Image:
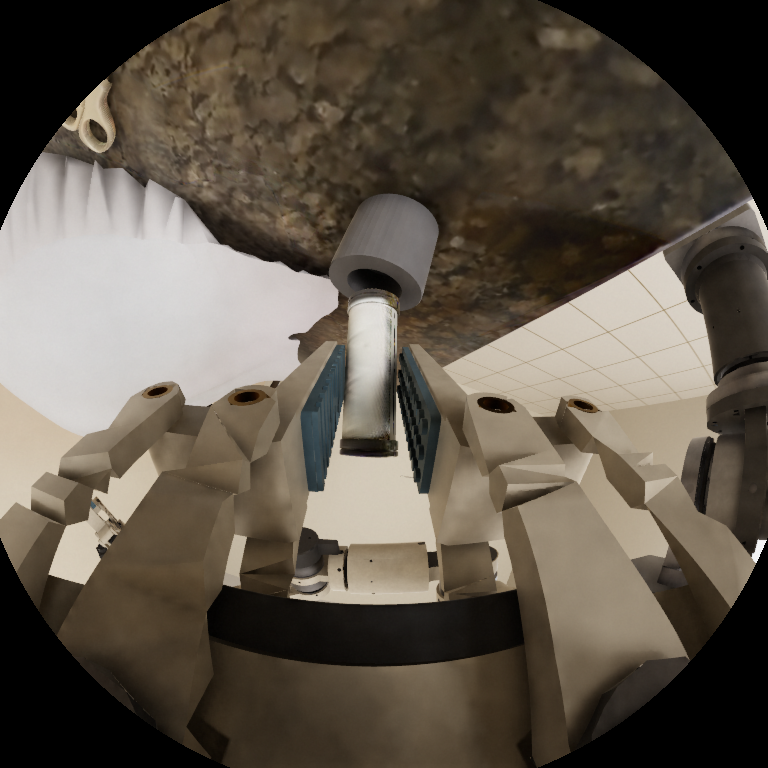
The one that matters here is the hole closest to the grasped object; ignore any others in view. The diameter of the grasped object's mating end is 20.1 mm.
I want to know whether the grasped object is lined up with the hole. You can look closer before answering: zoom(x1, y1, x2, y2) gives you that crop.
zoom(220, 220, 500, 500)
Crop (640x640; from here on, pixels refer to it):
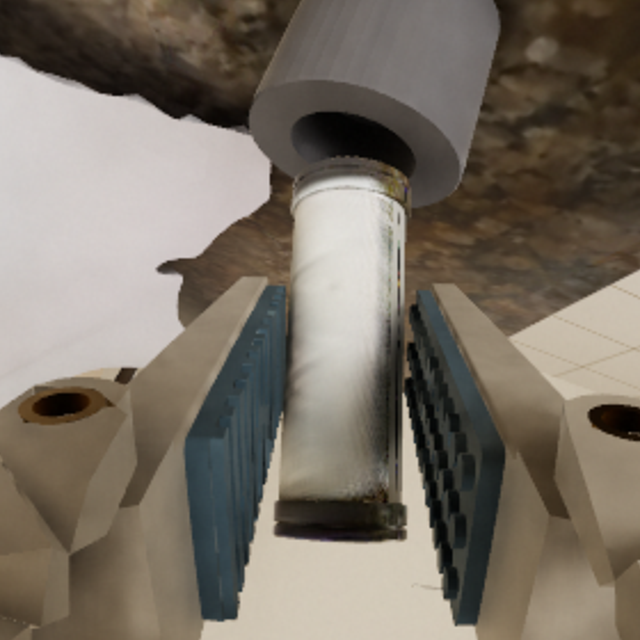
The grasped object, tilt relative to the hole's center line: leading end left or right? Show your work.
Leading end at [352, 186]
50 mm back along its center line: [342, 483]
If it were straight, that would be at [260, 469]
The difference has a component of 81.3 px right
At about 6.6 px/mm, that's 81.3 / 6.6 = 12.3 mm
Its back end leans asin(12.3 / 50) = 14° that way, so its leading end points left
Answer: Left
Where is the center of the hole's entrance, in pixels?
[352, 151]
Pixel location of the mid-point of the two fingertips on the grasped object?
[346, 348]
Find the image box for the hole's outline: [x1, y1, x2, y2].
[290, 111, 416, 186]
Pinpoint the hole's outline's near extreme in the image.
[364, 117]
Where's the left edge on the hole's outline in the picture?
[290, 131]
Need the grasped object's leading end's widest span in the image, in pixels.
117 px
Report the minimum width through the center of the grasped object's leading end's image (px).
57 px
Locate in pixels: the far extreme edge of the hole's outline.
[342, 181]
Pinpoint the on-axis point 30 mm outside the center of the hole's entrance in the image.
[299, 304]
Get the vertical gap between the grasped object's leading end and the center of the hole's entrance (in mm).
7.1 mm
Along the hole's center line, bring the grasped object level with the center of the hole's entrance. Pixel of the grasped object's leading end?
[363, 153]
